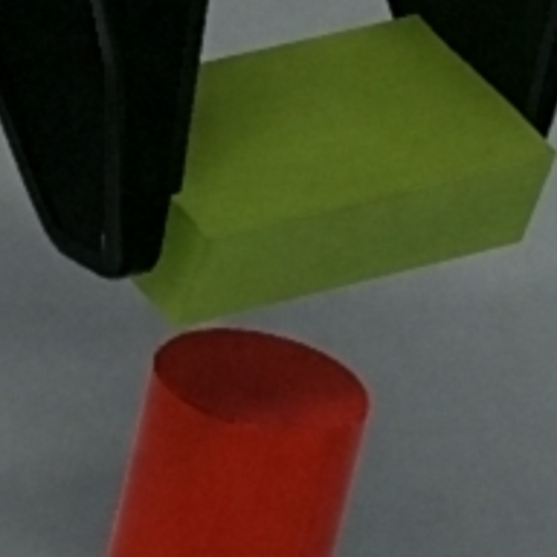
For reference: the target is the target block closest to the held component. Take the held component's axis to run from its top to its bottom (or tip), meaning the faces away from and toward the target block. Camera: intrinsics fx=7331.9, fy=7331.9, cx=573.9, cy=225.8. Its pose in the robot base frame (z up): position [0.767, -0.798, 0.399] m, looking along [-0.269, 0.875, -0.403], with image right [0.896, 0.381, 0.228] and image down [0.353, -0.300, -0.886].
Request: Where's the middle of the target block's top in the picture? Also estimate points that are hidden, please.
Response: [262, 378]
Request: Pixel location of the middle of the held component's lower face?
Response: [283, 214]
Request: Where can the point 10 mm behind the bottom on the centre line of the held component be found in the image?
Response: [310, 143]
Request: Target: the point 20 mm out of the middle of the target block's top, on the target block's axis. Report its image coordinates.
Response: [301, 217]
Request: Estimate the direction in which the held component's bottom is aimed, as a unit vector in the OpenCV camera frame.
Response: [-0.32, 0.77, 0.56]
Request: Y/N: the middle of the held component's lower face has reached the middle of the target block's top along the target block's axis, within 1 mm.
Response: no
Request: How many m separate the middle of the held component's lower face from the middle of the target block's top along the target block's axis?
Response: 0.019 m
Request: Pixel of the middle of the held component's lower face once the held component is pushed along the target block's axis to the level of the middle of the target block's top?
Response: [246, 369]
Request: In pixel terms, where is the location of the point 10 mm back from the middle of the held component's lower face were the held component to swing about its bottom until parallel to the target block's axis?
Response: [302, 132]
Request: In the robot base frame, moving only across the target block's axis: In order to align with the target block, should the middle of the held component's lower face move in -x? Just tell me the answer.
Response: no
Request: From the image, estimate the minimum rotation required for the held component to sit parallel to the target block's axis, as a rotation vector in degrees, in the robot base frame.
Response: [-8, -9, 0]
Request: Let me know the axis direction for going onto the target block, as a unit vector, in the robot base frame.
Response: [0.00, 0.00, -1.00]
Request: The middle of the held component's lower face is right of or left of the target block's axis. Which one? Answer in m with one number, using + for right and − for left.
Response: -0.002
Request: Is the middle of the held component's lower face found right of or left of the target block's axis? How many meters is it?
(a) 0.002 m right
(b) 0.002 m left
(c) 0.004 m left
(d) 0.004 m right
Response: b
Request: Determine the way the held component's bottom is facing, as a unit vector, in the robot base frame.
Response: [-0.16, 0.14, -0.98]
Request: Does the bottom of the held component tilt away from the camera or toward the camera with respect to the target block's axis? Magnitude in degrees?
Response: away, 10.7°
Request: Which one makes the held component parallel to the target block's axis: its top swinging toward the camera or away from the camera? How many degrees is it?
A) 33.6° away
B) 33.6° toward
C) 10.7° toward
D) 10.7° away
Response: D
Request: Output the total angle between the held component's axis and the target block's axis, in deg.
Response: 12.4°
